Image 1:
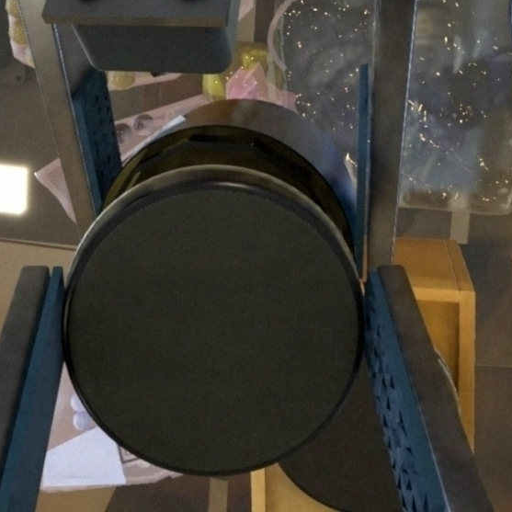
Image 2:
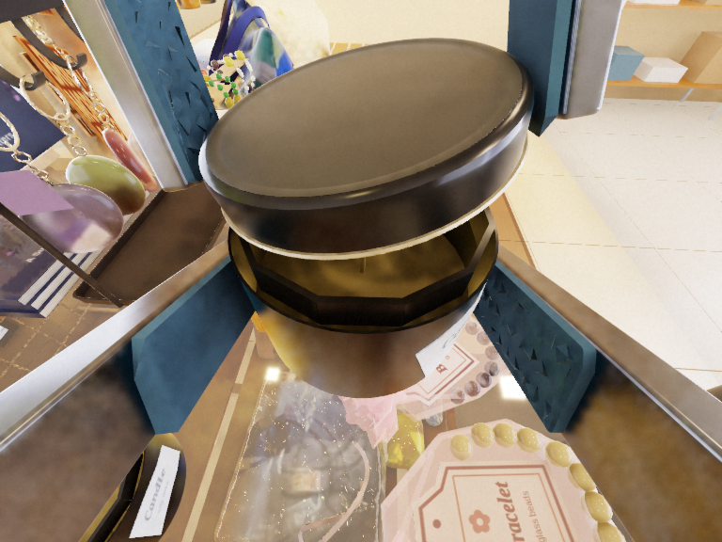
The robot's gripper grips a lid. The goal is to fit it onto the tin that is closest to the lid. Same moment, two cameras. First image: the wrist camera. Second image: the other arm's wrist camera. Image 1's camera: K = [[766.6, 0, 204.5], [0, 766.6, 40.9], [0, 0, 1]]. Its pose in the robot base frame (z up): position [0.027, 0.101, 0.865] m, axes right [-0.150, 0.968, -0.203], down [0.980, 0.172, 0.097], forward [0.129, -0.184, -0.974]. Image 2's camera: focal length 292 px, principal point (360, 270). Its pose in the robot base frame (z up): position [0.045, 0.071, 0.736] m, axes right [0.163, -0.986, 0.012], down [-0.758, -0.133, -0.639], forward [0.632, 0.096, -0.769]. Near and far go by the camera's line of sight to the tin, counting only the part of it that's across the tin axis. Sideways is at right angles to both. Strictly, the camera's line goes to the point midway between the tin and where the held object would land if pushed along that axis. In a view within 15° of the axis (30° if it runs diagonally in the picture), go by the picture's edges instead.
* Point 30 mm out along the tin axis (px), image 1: (189, 319)
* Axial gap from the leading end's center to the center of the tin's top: 9 mm
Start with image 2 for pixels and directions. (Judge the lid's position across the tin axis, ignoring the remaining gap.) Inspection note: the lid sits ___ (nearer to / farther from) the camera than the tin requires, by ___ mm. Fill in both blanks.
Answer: Farther from, 8 mm
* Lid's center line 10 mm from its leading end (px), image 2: (351, 99)
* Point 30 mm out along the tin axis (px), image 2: (366, 38)
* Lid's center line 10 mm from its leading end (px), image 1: (213, 331)
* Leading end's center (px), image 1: (212, 311)
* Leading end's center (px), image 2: (361, 146)
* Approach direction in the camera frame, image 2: [-0.01, 0.64, 0.77]
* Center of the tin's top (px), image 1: (217, 261)
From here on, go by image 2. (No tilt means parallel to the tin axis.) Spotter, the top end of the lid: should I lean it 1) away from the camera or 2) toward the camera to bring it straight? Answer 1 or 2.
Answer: 1
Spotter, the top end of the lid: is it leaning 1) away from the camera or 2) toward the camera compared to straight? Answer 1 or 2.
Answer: 2
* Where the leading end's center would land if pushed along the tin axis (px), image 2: (361, 179)
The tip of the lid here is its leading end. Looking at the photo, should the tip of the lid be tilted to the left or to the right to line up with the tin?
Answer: To the left.
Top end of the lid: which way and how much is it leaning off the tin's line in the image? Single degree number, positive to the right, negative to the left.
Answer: -12°
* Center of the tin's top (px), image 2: (363, 199)
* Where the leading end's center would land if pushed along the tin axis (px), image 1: (219, 295)
